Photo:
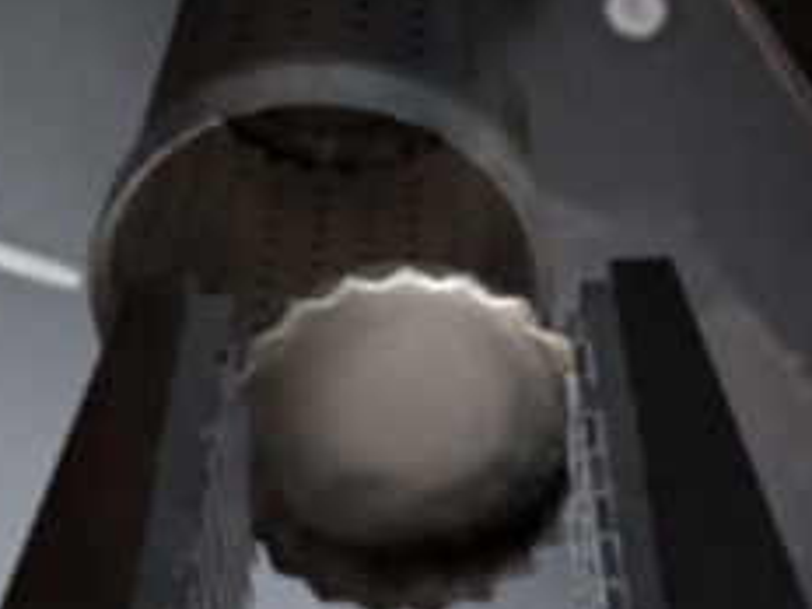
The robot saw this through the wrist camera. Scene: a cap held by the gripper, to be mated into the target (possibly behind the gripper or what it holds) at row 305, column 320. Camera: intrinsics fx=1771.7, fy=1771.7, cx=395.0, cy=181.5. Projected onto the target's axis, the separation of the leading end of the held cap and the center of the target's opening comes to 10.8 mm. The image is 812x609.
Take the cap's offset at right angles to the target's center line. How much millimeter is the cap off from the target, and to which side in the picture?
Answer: 7.5 mm to the right
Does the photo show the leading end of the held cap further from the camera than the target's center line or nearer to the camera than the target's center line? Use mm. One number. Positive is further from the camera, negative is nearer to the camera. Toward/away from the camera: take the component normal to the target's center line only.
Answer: 1.5
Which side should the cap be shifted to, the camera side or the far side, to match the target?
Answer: The camera side, 1.5 mm.
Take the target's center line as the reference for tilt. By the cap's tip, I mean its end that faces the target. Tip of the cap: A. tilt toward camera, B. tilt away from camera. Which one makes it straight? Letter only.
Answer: A
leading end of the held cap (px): (408, 409)
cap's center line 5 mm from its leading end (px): (407, 443)
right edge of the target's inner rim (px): (547, 320)
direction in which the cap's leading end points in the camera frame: [0.02, -0.38, 0.93]
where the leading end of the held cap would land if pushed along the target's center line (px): (411, 326)
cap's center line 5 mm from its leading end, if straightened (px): (407, 451)
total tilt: 8.4 degrees
